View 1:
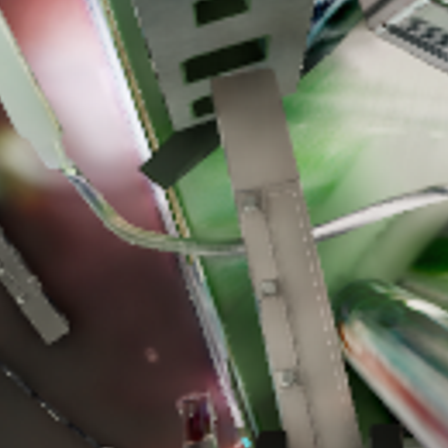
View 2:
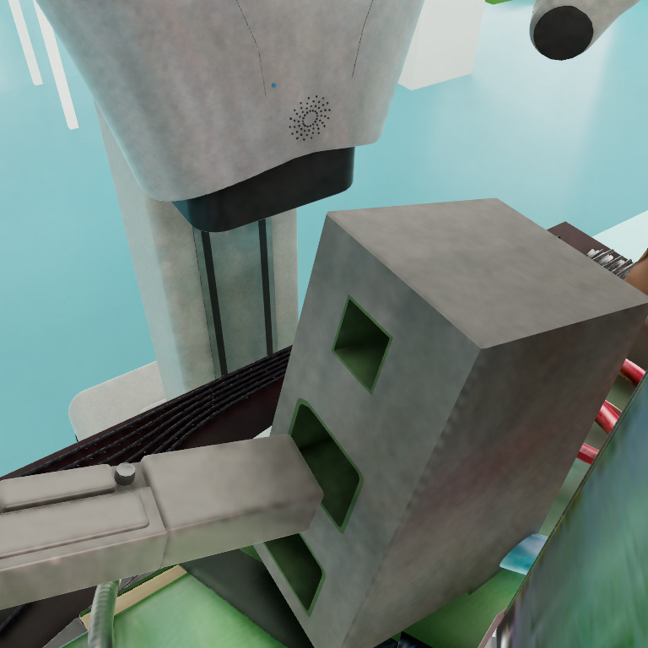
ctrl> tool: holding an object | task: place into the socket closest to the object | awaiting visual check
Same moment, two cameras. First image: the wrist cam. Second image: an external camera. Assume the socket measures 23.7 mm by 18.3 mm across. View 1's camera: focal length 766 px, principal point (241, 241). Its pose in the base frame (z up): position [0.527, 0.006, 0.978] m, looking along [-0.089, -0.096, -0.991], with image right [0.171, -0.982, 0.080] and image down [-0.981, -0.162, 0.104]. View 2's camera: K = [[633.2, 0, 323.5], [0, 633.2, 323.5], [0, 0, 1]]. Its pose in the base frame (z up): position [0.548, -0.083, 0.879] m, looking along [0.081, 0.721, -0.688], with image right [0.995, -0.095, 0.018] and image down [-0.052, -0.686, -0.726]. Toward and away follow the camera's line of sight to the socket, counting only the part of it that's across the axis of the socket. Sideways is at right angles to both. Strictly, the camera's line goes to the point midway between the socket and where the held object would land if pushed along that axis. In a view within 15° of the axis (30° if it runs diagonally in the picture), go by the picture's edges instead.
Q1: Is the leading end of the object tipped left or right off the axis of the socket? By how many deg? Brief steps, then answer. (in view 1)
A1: Leading end at (242, 80)
50 mm back along its center line: (280, 252)
If it were straight, that would be at (299, 249)
The difference has a component of 18.9 px left
At about 3.75 px/mm, that's 18.9 / 3.75 = 5.0 mm
Its back end leans asin(5.0 / 50) = 6° that way, so its leading end points right
Answer: Right, 6°

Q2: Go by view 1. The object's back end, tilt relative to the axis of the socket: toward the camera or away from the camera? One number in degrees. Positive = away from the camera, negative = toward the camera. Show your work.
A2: If it were straight, the object would be seen about 71° from end-on
It's seen about 66° from end-on
Its back end leans 71 - 66 = 5° toward the camera, so its leading end points away from the camera
Answer: -5
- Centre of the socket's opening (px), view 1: (225, 60)
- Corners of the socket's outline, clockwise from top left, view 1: (182, 60), (266, 34), (265, 59), (187, 84)
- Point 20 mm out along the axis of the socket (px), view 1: (247, 126)
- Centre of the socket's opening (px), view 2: (320, 462)
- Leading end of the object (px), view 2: (300, 480)
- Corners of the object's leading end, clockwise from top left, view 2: (290, 430), (327, 494), (310, 532), (276, 467)
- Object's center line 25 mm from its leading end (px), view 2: (188, 503)
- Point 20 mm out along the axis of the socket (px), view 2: (241, 490)
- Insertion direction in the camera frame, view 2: [0.81, -0.17, 0.57]
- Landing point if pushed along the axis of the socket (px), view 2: (327, 470)
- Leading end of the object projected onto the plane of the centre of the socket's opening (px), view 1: (234, 57)
